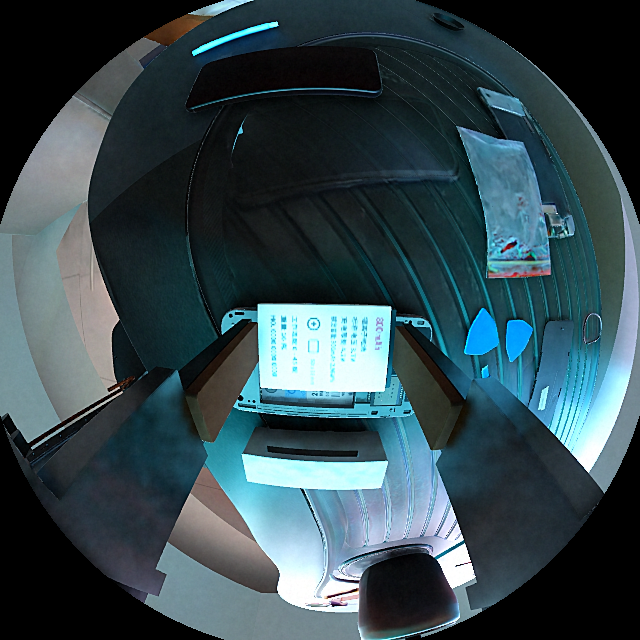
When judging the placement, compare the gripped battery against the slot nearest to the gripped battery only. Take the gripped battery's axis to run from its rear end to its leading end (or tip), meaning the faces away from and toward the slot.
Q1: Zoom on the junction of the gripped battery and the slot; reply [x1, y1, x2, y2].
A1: [170, 250, 510, 590]
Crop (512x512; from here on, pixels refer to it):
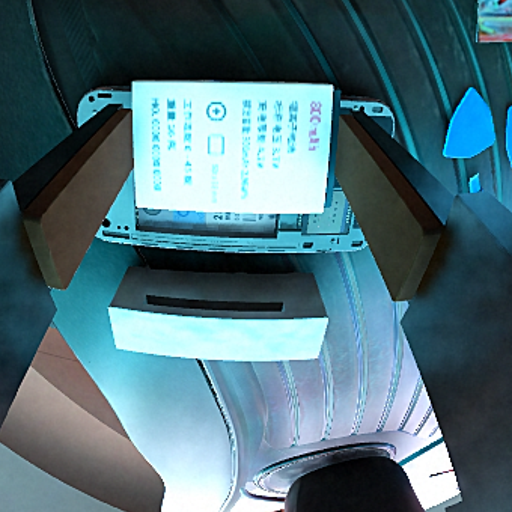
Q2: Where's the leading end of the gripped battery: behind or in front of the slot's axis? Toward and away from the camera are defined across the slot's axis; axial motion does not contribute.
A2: in front
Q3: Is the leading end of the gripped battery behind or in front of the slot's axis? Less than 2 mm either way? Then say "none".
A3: in front
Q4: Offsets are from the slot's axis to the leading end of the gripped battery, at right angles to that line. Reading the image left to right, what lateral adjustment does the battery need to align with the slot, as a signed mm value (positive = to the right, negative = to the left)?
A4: -4.8 mm
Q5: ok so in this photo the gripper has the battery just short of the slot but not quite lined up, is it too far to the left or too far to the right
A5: too far to the right
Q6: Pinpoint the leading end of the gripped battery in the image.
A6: (232, 209)
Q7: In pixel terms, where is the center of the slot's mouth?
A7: (213, 305)
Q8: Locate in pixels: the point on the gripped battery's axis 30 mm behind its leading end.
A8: (235, 94)
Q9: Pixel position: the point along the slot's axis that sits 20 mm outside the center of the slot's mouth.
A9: (214, 262)
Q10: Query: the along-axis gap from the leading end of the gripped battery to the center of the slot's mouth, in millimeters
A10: 49.6 mm
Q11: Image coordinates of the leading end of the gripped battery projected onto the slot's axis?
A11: (216, 184)
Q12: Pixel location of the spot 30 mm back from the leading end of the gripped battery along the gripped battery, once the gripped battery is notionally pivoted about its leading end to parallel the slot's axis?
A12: (237, 94)
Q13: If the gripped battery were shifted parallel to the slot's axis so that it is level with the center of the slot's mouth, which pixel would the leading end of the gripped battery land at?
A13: (226, 339)
